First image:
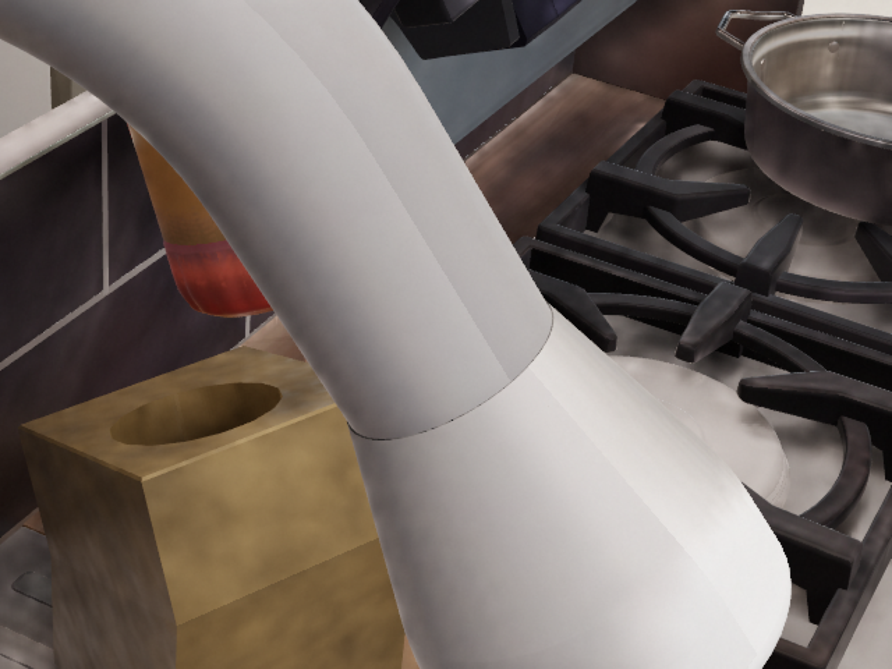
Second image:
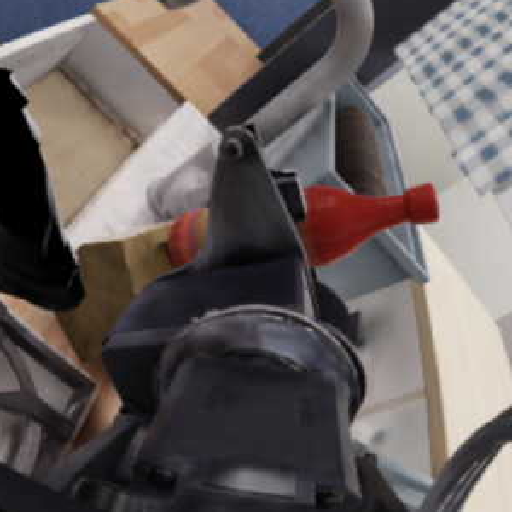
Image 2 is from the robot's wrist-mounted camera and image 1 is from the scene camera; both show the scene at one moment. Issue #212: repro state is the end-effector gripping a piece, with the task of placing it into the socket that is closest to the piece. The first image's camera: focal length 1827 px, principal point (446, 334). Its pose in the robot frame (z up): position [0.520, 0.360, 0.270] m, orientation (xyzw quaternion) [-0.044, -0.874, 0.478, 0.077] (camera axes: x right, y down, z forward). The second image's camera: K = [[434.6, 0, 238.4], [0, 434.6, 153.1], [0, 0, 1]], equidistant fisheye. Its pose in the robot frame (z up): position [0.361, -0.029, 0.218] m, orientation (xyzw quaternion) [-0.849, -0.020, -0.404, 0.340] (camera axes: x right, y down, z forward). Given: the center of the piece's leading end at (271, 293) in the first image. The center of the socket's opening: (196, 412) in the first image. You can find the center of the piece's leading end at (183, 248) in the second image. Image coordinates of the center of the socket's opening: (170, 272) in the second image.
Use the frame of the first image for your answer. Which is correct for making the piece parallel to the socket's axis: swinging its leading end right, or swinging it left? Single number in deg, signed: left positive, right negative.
4
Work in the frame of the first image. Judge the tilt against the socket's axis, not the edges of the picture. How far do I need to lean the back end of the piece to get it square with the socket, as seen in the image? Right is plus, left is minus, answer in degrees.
4°
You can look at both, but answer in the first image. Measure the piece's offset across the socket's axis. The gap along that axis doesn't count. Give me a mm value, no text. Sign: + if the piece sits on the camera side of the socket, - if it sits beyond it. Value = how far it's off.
7
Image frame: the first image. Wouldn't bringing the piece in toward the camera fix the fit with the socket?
No
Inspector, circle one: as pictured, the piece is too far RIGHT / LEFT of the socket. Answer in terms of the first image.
Right
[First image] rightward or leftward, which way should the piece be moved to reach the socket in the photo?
leftward
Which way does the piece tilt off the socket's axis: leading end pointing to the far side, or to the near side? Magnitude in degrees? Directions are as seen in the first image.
3° to the far side
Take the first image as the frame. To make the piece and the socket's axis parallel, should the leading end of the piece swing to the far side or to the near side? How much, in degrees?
3° to the near side
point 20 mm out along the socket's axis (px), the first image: (173, 316)
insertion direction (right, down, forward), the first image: [0.18, 0.95, 0.27]
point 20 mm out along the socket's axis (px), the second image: (201, 270)
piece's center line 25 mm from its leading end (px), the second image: (230, 241)
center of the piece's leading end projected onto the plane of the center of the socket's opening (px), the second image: (147, 252)
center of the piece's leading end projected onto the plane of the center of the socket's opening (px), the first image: (294, 400)
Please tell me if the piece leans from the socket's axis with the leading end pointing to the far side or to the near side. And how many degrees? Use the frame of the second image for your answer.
5° to the near side
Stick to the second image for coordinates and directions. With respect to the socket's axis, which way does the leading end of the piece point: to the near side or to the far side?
near side
